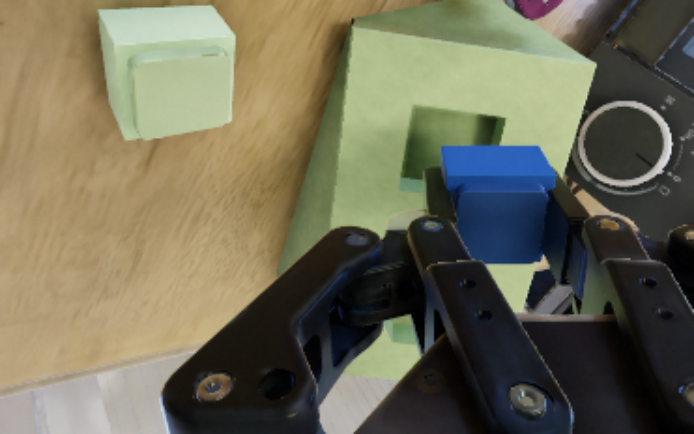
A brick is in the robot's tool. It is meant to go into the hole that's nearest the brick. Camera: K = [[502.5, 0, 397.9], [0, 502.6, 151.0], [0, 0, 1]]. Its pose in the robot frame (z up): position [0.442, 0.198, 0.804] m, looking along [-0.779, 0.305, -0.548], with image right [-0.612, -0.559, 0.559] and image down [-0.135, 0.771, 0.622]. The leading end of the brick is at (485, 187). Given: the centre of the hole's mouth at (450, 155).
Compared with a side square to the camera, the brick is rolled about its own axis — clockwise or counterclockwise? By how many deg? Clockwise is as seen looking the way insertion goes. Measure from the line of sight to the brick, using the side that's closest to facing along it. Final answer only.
20 degrees clockwise
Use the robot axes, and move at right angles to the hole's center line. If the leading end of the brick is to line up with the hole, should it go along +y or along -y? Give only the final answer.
+y
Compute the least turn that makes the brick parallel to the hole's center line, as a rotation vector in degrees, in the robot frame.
[3, 3, -3]
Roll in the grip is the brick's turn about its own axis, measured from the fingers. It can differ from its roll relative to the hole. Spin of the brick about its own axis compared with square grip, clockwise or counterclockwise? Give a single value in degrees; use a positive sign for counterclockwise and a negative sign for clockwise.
0
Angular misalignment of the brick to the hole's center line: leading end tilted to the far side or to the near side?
Near side
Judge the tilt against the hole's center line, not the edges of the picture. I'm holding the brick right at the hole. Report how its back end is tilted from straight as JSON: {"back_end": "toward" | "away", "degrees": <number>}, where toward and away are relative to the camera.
{"back_end": "away", "degrees": 5}
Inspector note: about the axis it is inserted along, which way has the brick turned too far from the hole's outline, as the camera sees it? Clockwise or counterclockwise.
counterclockwise
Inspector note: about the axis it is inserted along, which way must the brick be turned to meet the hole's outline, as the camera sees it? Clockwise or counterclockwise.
clockwise
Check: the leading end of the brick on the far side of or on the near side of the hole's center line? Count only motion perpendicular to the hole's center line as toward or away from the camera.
Far side
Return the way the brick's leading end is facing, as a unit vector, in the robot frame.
[-0.62, -0.07, -0.78]
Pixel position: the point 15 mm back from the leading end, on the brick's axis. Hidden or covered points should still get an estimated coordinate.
(493, 212)
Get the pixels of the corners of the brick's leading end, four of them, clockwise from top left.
(440, 145), (539, 145), (527, 227), (436, 227)
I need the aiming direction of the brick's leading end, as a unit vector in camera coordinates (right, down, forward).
[-0.01, -0.46, 0.89]
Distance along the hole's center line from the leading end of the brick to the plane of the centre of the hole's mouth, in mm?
26 mm
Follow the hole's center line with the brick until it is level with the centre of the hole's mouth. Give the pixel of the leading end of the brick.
(474, 158)
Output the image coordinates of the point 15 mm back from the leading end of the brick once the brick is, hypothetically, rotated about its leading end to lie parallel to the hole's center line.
(494, 209)
